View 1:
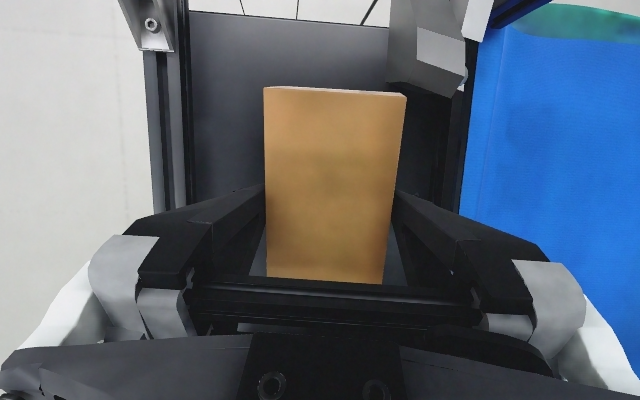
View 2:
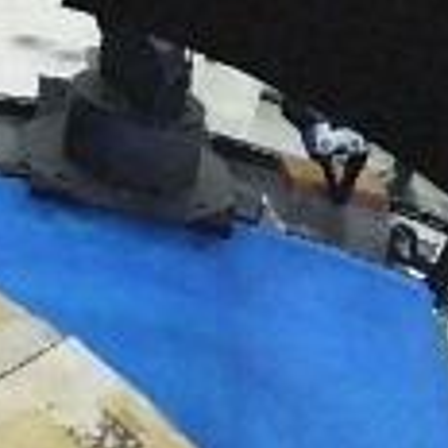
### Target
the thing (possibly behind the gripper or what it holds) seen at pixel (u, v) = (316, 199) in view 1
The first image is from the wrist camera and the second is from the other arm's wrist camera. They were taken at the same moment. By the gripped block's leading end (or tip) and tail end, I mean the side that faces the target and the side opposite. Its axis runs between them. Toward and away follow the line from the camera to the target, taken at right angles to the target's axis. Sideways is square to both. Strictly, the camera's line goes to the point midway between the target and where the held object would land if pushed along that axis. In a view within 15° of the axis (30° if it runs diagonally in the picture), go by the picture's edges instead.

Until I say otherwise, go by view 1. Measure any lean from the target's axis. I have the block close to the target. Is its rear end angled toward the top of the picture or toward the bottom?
Bottom

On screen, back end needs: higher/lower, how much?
Higher, 9°

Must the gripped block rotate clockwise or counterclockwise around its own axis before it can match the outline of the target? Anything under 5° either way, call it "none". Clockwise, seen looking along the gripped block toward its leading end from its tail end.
none

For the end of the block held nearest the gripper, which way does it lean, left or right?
left

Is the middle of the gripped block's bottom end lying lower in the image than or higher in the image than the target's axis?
higher

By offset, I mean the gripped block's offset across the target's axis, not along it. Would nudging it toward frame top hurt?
Yes

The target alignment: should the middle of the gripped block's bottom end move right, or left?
left
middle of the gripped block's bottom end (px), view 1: (333, 185)
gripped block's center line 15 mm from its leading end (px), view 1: (333, 194)
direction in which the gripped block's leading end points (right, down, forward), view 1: [0.05, -0.35, 0.94]
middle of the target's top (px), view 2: (309, 214)
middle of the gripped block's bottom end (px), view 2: (332, 198)
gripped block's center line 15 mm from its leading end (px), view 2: (334, 185)
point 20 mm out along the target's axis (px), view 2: (314, 200)
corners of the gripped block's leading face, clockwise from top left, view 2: (279, 177), (370, 195), (386, 221), (290, 201)
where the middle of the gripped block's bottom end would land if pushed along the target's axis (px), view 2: (322, 222)
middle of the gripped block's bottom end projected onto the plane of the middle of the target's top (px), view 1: (327, 178)

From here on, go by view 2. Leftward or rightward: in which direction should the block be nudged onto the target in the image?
Leftward

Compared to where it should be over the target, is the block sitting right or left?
right
